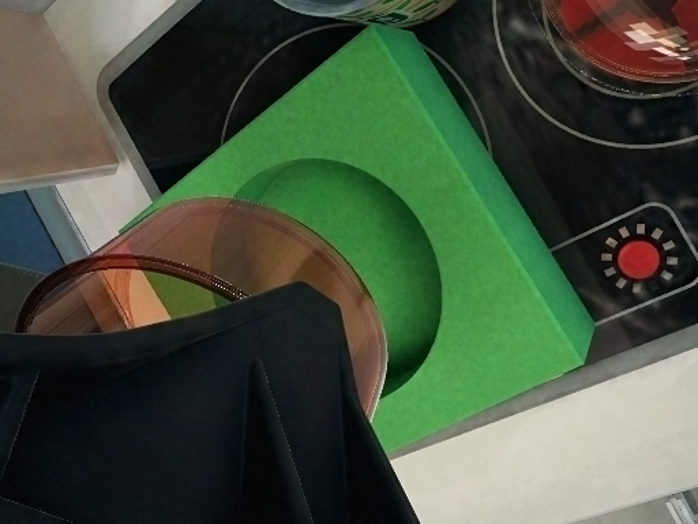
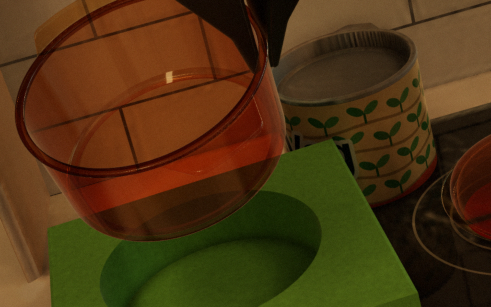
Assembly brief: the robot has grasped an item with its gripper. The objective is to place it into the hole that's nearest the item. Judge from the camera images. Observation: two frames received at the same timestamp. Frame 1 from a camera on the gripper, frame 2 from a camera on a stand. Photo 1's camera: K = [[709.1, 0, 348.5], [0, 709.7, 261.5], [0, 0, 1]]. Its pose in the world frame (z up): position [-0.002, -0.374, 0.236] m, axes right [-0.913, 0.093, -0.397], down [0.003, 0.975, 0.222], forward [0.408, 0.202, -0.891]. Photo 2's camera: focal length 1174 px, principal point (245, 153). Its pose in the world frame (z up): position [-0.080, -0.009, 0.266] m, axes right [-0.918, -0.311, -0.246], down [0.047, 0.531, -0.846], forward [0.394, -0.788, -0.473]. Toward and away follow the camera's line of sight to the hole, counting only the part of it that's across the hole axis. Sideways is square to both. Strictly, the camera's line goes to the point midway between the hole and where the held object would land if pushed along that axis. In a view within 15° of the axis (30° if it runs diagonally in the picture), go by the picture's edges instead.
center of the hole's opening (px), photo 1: (318, 287)
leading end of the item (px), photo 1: (247, 327)
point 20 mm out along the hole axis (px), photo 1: (288, 304)
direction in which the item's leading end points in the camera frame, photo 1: [0.30, -0.49, 0.82]
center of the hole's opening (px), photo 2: (209, 253)
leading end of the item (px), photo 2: (175, 153)
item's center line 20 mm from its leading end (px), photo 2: (157, 113)
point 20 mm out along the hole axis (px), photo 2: (194, 208)
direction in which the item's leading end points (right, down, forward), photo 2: [0.27, 0.67, 0.70]
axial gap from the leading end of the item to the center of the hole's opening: 42.8 mm
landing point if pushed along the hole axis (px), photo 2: (208, 253)
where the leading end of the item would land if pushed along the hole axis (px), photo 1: (316, 287)
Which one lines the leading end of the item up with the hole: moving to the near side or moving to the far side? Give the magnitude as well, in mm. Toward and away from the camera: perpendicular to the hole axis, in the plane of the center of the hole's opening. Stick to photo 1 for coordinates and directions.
0.4 mm to the near side
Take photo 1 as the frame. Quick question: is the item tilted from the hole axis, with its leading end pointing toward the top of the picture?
yes
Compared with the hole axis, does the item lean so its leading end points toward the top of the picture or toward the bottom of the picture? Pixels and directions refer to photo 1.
up
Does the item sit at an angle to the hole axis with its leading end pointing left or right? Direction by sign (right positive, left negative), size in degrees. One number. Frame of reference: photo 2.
5
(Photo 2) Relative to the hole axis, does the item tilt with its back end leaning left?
yes
